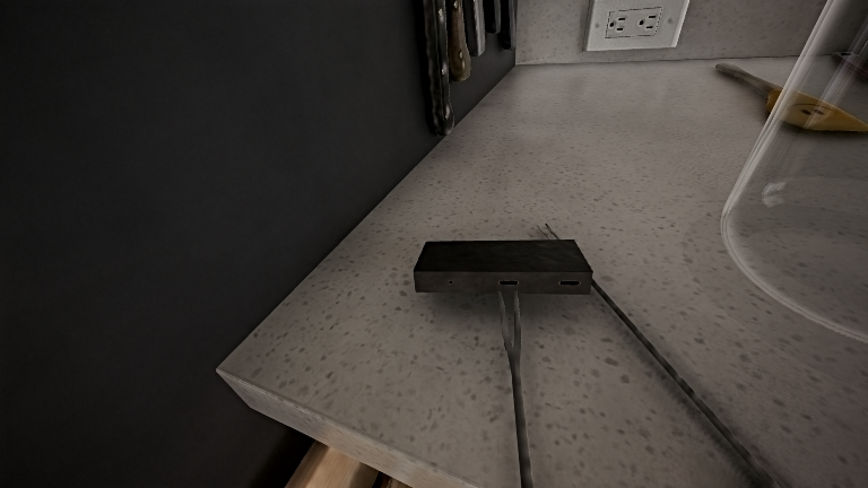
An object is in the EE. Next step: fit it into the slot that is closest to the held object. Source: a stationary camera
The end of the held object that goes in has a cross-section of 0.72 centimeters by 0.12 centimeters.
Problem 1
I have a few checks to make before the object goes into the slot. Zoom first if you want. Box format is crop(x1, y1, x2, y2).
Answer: crop(430, 220, 550, 340)
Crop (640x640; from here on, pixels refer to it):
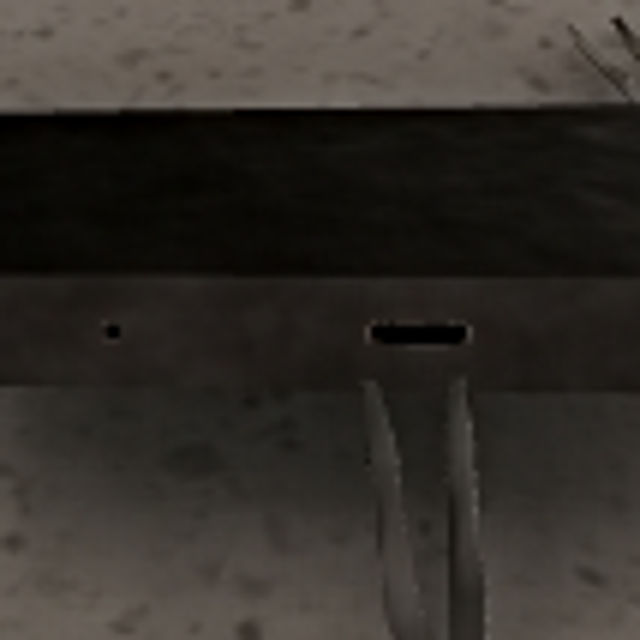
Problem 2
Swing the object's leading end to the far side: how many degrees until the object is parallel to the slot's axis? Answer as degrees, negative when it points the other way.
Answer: +10
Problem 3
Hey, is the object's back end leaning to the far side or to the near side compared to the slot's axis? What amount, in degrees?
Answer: far side, 10°
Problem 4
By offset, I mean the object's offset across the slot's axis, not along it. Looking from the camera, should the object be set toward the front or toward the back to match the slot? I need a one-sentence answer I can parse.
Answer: It should be set toward the back.
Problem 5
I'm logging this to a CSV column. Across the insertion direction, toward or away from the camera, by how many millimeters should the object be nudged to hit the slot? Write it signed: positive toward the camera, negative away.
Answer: -6.7
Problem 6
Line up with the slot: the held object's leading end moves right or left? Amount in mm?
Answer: right, 0.7 mm
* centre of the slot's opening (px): (418, 333)
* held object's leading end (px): (413, 382)
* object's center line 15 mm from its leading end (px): (429, 540)
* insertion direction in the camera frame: [0.15, -0.40, 0.90]
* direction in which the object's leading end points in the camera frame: [0.12, -0.55, 0.83]
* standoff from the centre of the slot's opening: 18.2 mm
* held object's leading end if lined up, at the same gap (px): (431, 461)
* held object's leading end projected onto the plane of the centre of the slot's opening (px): (401, 261)
